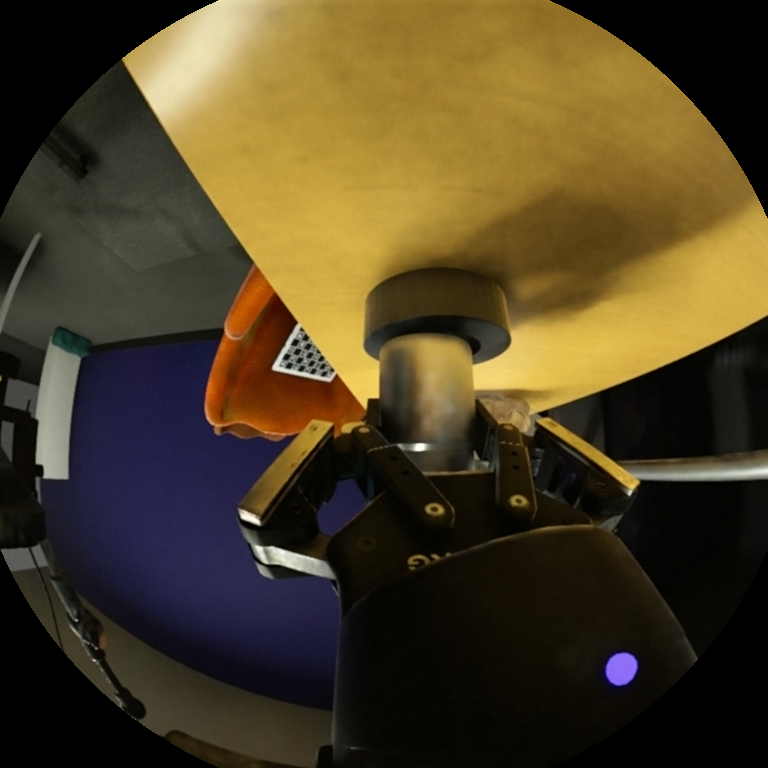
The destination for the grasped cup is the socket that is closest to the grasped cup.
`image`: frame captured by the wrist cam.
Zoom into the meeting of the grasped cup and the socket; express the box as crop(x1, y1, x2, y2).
crop(250, 220, 540, 510)
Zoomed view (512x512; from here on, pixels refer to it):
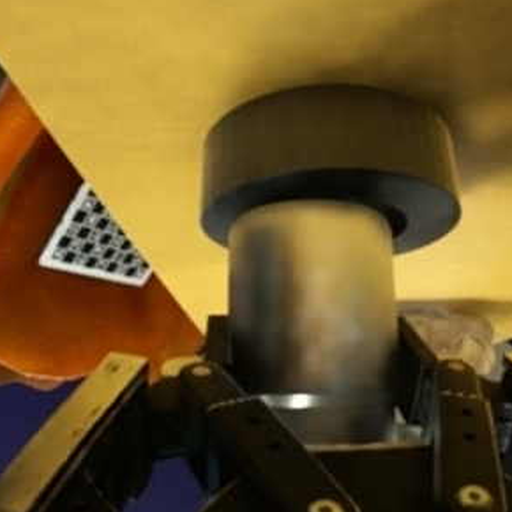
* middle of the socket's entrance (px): (331, 228)
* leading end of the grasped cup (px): (309, 220)
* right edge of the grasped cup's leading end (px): (382, 218)
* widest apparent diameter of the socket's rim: 155 px
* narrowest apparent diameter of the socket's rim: 54 px
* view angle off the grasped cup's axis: 74.0°
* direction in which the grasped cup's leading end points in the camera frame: [0.00, -0.99, 0.14]
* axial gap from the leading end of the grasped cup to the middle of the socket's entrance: 2 mm
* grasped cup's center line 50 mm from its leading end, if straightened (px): (312, 372)
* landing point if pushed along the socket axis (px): (309, 213)
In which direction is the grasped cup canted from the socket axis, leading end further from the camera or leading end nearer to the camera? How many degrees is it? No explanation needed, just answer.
nearer, 5.0°
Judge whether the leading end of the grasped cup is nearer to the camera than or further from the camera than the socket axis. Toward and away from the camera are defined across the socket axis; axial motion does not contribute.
nearer
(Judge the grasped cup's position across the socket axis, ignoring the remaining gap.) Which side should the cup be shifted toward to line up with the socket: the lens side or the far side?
the far side
